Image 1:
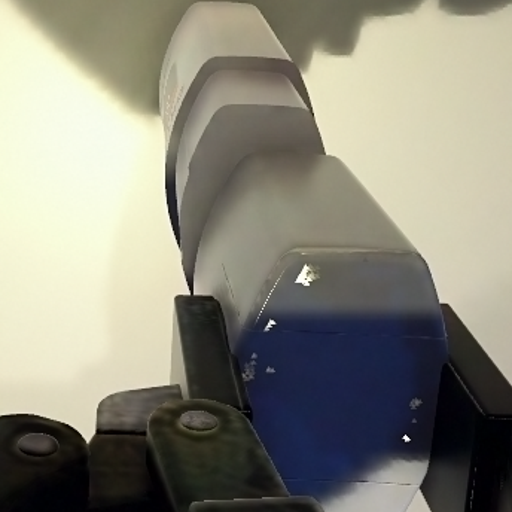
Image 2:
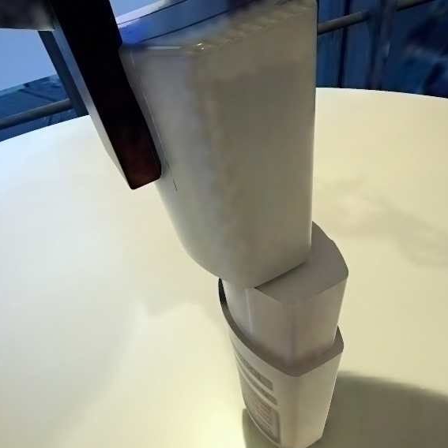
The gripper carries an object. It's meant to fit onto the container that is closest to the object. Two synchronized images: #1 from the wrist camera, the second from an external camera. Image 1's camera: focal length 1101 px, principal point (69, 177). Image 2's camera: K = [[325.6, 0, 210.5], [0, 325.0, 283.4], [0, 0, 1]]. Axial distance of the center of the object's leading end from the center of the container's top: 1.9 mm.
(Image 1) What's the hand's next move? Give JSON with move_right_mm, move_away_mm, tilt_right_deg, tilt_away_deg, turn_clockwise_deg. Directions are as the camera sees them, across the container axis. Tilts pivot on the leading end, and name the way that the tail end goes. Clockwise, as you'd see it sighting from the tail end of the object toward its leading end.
{"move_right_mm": -1.4, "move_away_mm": -11.2, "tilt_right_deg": -3, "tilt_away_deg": -1, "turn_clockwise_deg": 0}
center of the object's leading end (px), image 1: (279, 278)
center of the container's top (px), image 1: (253, 218)
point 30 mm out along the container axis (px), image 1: (273, 289)
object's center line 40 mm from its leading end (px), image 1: (329, 393)
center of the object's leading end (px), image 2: (232, 223)
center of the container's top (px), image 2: (270, 240)
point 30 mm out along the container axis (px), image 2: (264, 115)
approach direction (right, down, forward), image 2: [0.17, 0.67, 0.72]
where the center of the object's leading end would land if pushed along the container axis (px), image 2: (233, 228)
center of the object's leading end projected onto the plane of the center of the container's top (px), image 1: (278, 274)
